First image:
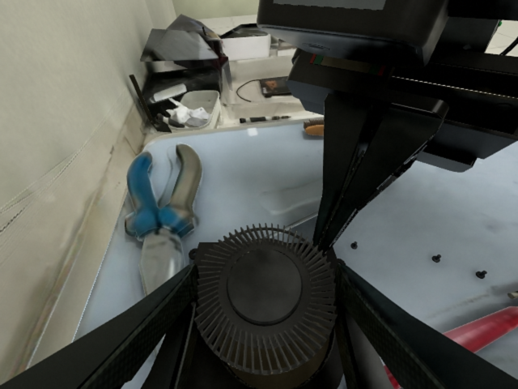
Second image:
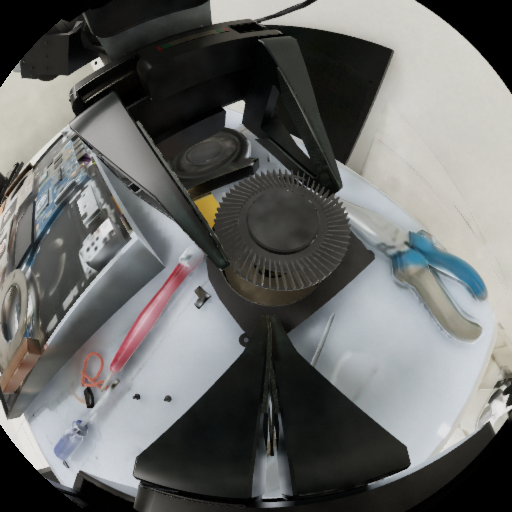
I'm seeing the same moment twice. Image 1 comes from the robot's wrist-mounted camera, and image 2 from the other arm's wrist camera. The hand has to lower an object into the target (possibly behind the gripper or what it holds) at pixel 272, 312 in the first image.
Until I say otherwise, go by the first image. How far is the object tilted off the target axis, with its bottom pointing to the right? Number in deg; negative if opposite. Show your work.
Bottom at [264, 286]
10 mm back along its center line: [263, 276]
If it were straight, that would be at [263, 277]
The difference has a component of 0.4 px to the right
At about 2.57 px/mm, that's 0.4 / 2.57 = 0.2 mm
Its top leans asin(0.2 / 10) = 1° that way, so its bottom points to the left
Final answer: -1

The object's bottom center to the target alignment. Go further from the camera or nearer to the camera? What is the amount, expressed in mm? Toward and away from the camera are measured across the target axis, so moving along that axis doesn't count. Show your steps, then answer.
The first image: bottom at [264, 286], target at [272, 312]
The second image: bottom at [282, 223], target at [273, 251]
Let g be the gap along the axis, d the offset away from the first image's camera, and s the offset to the right in the first image
s ≈ -2.5 mm
In the first image it looks 9.9 mm out along the axis: 0.26 g + 0.97 d + 0.04 s = 9.9
In the second image it looks 12.1 mm out along the axis: 0.43 g - 0.65 d - 0.63 s = 12.1
Solving: g = 28.5 mm, d = 2.7 mm
Final answer: 2.7 mm nearer
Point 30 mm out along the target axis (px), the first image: [271, 291]
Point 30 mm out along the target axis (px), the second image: [274, 221]
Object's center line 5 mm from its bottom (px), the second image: [283, 217]
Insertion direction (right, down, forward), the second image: [0.06, 0.41, 0.91]
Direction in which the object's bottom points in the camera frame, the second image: [0.06, 0.38, 0.92]
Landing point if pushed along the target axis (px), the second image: [280, 252]
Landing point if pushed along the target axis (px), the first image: [266, 307]
